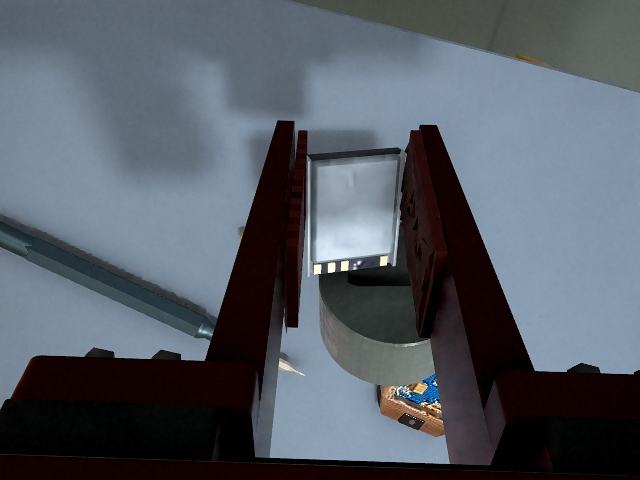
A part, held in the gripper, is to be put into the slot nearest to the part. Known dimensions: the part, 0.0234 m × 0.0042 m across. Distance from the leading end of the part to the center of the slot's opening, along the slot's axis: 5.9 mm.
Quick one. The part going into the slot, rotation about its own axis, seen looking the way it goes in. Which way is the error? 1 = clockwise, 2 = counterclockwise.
2
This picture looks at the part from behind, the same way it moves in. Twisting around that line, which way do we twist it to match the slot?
Clockwise.
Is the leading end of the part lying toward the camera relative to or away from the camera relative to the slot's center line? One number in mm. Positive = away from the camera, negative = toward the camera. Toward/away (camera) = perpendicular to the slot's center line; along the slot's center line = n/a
-3
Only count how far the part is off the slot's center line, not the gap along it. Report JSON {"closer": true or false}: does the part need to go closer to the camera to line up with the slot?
{"closer": false}
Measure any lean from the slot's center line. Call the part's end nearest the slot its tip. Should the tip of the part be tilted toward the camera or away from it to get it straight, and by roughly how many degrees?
Away from the camera, 22°
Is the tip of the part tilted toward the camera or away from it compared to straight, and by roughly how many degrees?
Toward the camera, 22°
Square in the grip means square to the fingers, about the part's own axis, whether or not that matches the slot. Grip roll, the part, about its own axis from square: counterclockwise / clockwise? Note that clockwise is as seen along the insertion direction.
counterclockwise
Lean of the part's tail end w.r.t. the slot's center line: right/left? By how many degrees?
2° left
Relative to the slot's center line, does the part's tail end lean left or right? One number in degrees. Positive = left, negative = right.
2
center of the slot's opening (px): (394, 277)
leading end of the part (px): (350, 269)
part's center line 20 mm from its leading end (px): (353, 197)
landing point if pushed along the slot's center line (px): (349, 283)
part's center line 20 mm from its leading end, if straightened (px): (352, 216)
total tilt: 22°
